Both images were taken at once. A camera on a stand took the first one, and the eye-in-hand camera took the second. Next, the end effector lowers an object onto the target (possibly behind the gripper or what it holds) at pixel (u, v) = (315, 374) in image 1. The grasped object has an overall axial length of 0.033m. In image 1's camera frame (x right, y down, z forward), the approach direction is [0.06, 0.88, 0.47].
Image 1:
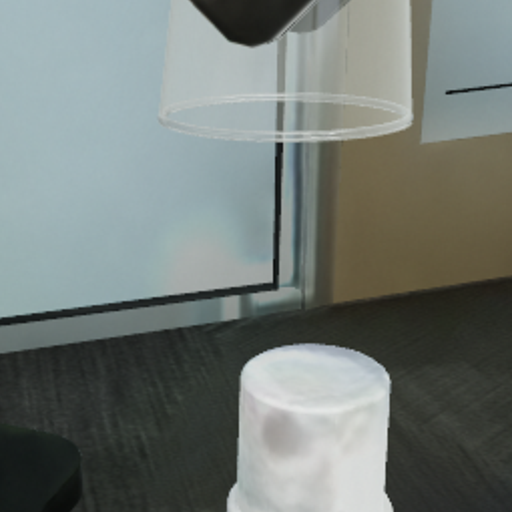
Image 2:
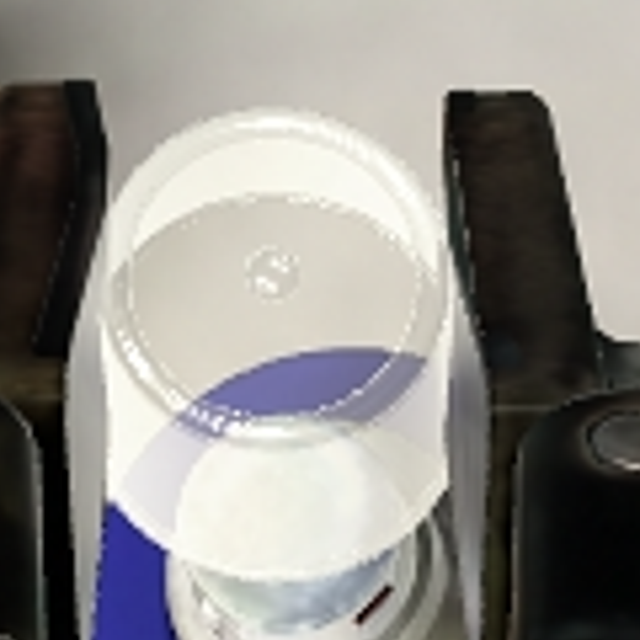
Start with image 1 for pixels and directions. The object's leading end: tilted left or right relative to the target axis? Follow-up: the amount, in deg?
1° left
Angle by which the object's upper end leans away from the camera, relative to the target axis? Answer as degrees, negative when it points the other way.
6
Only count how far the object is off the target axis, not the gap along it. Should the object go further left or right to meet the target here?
right
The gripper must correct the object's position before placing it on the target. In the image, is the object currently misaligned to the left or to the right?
To the left
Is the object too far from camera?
Yes
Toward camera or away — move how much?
3 mm toward the camera.
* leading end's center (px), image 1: (282, 119)
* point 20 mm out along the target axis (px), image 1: (322, 212)
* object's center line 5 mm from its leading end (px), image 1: (284, 72)
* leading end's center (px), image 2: (274, 383)
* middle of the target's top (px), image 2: (286, 522)
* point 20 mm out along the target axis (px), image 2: (257, 480)
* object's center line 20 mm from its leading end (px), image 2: (273, 321)
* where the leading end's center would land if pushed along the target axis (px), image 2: (314, 457)
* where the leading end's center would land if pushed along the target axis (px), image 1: (275, 362)
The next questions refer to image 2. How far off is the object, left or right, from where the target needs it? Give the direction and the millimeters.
2 mm right
